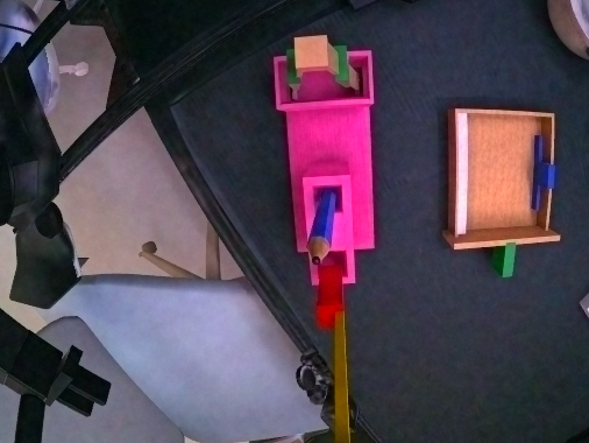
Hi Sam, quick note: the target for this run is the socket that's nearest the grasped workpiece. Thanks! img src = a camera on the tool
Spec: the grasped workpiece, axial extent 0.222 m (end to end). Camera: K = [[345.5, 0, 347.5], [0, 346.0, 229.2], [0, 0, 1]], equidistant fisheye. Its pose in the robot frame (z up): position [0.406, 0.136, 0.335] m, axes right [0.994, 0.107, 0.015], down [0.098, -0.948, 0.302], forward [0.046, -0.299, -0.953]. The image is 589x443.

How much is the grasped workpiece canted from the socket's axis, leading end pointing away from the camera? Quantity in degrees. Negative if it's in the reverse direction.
1

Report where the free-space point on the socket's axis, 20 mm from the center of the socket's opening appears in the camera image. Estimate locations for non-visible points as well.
(331, 275)

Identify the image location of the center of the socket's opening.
(332, 264)

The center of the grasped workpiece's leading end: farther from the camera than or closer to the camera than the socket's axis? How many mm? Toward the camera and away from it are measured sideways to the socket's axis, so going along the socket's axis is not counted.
3.3 mm farther

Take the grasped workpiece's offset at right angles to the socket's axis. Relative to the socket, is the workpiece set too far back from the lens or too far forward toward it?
Too far back from the lens, 3.3 mm.

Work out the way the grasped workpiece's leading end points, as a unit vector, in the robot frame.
[-0.02, -0.03, -1.00]

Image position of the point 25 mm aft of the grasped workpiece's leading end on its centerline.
(331, 289)

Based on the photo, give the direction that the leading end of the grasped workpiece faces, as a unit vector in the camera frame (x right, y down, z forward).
[-0.03, -0.28, 0.96]

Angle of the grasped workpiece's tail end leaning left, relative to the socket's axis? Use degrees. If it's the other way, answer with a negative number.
-1

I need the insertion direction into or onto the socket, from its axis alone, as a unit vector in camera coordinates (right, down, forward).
[-0.01, -0.30, 0.95]

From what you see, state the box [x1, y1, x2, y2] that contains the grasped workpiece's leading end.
[320, 264, 342, 284]

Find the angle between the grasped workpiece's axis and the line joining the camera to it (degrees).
24

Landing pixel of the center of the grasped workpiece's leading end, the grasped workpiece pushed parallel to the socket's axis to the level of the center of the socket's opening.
(332, 268)

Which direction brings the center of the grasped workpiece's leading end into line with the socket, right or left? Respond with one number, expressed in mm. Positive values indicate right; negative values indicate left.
-0.3

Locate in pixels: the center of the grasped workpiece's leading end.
(331, 274)

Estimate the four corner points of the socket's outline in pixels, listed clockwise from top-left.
(316, 251), (345, 250), (347, 276), (318, 277)

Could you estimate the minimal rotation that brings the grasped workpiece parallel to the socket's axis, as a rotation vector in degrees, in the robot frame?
[1, -1, 0]

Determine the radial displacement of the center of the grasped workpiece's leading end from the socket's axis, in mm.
3.3
